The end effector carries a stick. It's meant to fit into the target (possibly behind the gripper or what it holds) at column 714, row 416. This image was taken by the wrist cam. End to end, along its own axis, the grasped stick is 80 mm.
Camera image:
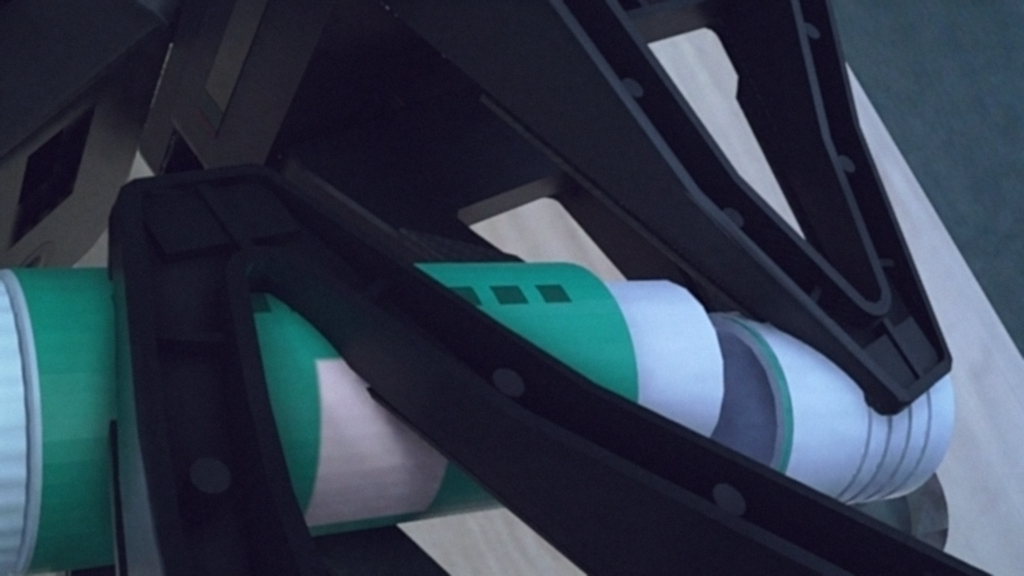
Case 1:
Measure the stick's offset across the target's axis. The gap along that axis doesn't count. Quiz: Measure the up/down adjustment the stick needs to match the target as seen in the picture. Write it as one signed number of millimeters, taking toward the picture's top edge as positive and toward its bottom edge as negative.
-5.3 mm

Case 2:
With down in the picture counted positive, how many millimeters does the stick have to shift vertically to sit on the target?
5.3 mm

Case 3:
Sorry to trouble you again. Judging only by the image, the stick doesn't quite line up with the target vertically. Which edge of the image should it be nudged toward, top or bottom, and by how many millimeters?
Bottom, 5.3 mm

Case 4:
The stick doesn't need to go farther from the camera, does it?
Yes, it does.
